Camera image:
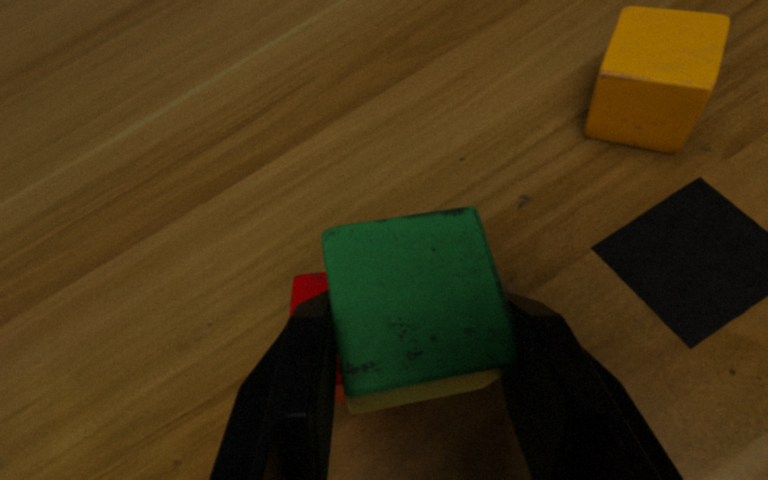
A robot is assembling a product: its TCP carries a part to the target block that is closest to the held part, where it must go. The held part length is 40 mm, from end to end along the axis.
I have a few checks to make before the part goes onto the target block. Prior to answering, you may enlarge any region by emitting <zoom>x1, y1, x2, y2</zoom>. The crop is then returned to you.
<zoom>200, 50, 630, 480</zoom>
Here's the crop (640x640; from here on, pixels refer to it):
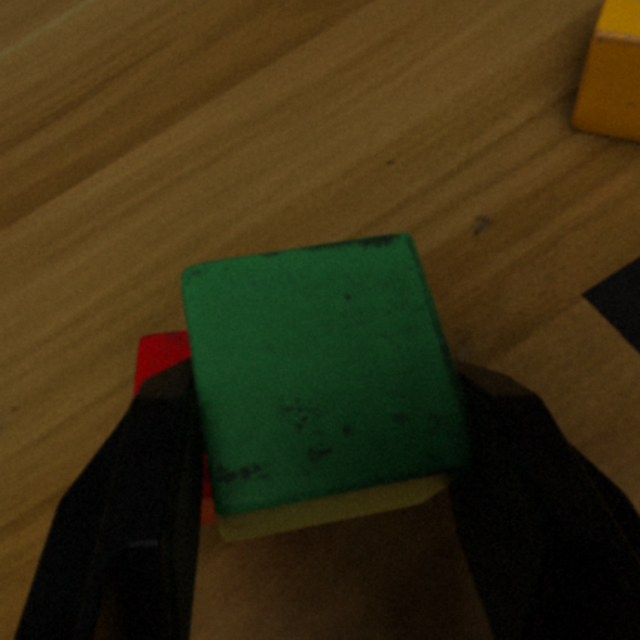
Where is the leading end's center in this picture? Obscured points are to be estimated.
(303, 423)
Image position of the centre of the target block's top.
(211, 406)
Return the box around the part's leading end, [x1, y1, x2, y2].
[193, 319, 424, 544]
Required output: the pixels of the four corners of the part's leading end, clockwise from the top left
(193, 349), (372, 319), (424, 504), (222, 544)
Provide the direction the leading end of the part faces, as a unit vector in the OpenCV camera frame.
[-0.04, 0.44, 0.90]
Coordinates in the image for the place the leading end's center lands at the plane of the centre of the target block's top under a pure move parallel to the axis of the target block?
(309, 433)
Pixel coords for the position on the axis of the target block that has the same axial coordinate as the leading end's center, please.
(201, 395)
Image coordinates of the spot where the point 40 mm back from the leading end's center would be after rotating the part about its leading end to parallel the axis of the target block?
(258, 354)
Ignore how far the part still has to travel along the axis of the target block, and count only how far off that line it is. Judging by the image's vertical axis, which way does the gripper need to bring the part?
Up
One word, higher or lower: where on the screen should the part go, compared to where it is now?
higher
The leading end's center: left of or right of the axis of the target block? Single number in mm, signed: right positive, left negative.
22.4
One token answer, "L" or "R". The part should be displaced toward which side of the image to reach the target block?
L
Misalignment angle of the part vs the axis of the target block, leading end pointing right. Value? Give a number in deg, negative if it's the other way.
-15
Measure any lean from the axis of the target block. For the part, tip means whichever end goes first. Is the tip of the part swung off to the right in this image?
No.
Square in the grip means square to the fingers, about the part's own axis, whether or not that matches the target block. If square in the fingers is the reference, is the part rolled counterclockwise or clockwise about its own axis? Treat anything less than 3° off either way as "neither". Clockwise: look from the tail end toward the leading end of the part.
Counterclockwise
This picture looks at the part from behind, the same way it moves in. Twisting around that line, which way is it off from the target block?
Counterclockwise.
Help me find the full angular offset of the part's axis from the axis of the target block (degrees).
15°
